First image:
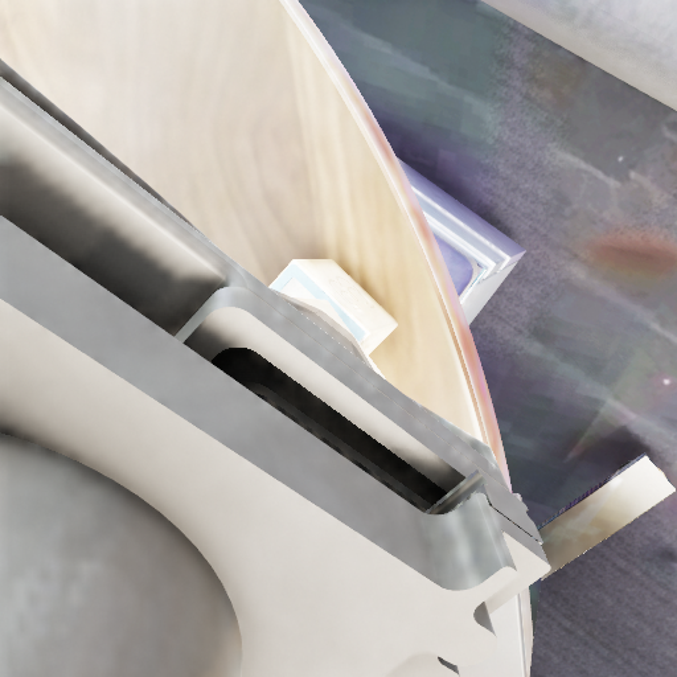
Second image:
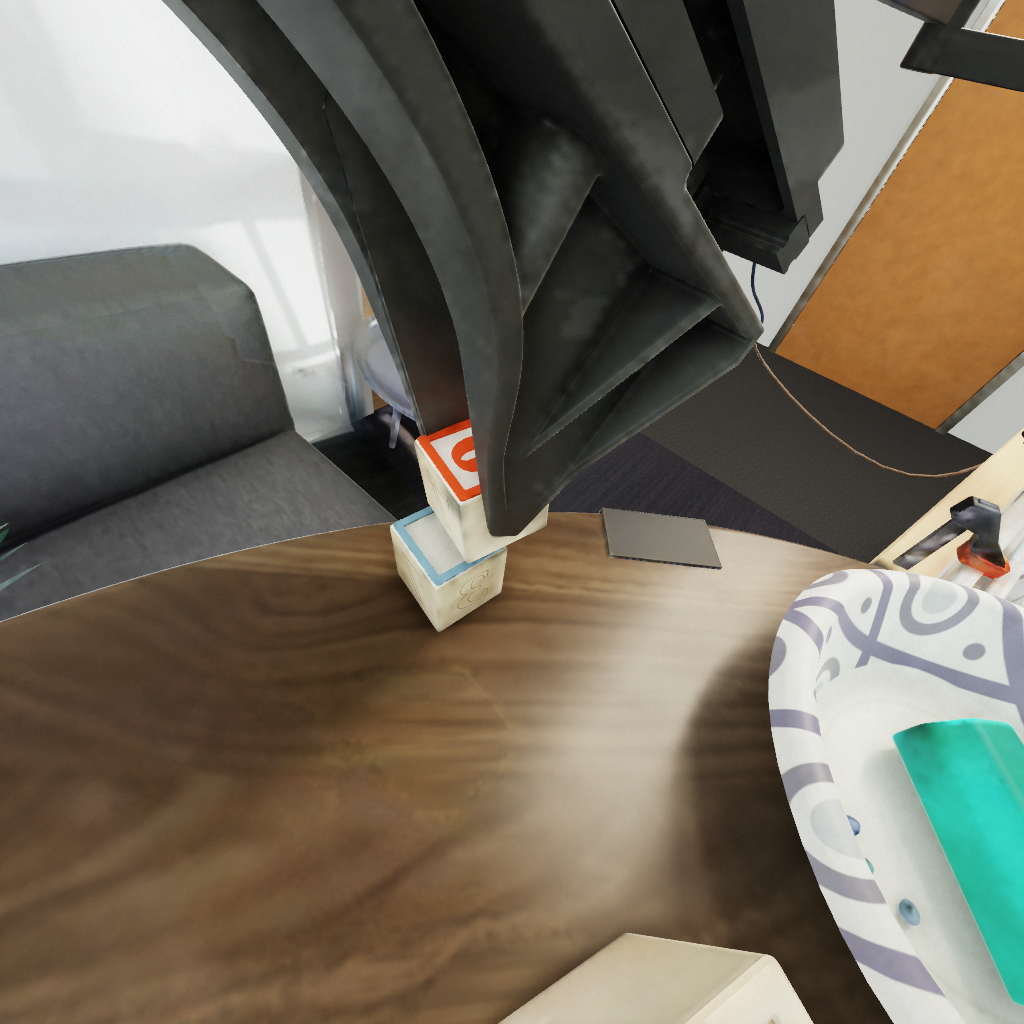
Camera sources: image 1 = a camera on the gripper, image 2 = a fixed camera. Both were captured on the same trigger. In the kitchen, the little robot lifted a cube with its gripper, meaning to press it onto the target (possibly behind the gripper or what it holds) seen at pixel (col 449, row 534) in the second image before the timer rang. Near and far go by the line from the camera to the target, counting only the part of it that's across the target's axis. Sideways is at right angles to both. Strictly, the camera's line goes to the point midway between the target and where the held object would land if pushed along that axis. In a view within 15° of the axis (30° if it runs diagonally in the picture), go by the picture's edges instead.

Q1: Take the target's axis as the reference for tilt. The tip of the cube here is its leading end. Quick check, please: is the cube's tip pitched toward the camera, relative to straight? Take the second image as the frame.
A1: No

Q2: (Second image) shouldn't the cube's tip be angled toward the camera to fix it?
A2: yes

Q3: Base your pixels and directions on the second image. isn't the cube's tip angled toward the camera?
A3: no

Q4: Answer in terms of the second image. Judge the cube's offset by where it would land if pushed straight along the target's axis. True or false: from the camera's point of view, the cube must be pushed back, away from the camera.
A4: False

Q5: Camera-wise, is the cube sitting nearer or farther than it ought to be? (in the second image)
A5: farther

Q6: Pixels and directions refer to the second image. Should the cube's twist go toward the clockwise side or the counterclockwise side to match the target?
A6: counterclockwise

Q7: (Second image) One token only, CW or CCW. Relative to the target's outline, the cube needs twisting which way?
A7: CCW

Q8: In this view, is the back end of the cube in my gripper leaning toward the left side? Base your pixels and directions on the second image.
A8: Yes

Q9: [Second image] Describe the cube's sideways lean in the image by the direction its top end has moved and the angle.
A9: Left, 6.0°

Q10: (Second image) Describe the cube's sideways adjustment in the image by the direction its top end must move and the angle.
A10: Right, 6.0°

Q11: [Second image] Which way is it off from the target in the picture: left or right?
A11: Right

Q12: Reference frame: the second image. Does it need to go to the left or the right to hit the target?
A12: left

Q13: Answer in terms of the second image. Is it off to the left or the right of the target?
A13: right
